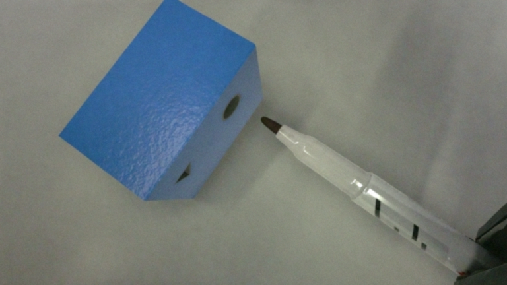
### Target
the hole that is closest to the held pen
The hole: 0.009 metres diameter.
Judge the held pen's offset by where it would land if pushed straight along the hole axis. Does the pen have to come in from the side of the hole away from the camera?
No
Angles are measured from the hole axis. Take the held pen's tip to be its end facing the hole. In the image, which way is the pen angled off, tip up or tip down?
Tip up
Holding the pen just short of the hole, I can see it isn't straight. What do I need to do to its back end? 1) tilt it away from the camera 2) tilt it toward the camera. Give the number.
2
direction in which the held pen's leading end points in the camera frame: [-0.81, -0.57, 0.12]
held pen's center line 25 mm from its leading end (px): [329, 164]
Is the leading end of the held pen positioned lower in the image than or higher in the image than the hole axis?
higher
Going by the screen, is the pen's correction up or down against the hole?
The correction is down on the screen.
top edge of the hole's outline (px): [238, 96]
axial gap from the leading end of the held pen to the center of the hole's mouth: 11.8 mm
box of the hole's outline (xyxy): [223, 95, 239, 118]
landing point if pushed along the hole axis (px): [230, 98]
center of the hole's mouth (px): [231, 107]
